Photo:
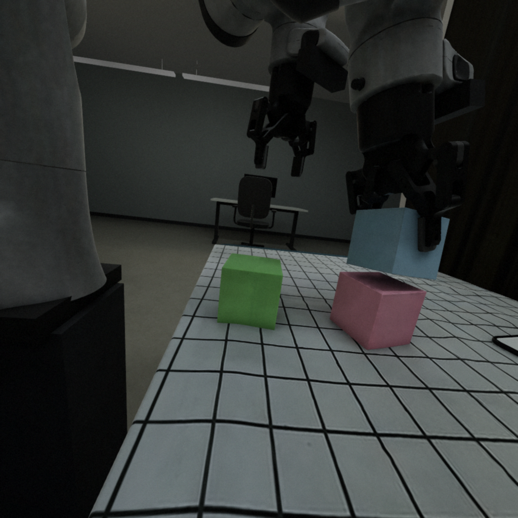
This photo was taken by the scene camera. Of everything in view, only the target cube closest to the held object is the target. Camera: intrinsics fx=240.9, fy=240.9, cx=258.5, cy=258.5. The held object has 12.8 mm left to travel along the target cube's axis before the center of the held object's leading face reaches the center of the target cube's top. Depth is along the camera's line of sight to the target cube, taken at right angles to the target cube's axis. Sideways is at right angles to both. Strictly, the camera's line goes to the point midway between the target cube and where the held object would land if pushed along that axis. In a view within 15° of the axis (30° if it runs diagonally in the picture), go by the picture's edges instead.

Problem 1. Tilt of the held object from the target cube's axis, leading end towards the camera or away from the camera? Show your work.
If it were straight, the held object would be seen about 78° from end-on
It's seen about 87° from end-on
Its top leans 87 - 78 = 9° away from the camera, so its leading end points towards the camera
Answer: Towards

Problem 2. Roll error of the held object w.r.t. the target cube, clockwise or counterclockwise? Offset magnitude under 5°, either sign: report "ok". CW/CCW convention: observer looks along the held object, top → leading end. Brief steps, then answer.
Across its leading end, its midline runs from (366, 266) to (415, 277)
Matched to the target cube, that would run from (366, 266) to (415, 277)
So it's rolled about 0°
Answer: ok
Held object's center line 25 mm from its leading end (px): (392, 251)
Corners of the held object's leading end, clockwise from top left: (346, 264), (385, 269), (436, 280), (391, 275)
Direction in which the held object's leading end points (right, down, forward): [-0.15, 0.98, 0.09]
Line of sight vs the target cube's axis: 76°
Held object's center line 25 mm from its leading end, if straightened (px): (393, 252)
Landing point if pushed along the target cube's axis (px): (385, 281)
